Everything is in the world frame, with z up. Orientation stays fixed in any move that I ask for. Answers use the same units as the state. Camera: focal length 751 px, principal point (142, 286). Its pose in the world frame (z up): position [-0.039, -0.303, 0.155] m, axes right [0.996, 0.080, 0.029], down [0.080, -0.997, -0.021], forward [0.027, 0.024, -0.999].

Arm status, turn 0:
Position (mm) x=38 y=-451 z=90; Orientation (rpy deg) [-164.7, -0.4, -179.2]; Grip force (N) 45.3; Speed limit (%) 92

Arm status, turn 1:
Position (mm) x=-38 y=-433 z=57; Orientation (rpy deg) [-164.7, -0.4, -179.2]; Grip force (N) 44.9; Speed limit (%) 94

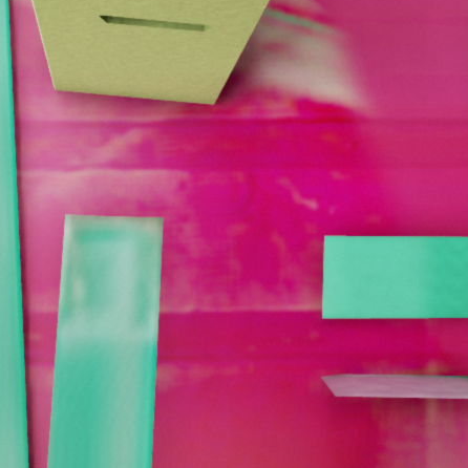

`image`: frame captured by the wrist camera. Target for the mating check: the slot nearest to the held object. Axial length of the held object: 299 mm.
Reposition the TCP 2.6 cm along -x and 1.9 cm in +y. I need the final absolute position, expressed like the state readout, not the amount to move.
x=-64 y=-414 z=57

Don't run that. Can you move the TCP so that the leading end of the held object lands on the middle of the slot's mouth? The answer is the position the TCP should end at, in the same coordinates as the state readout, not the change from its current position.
x=-34 y=-404 z=63

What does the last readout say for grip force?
44.9 N
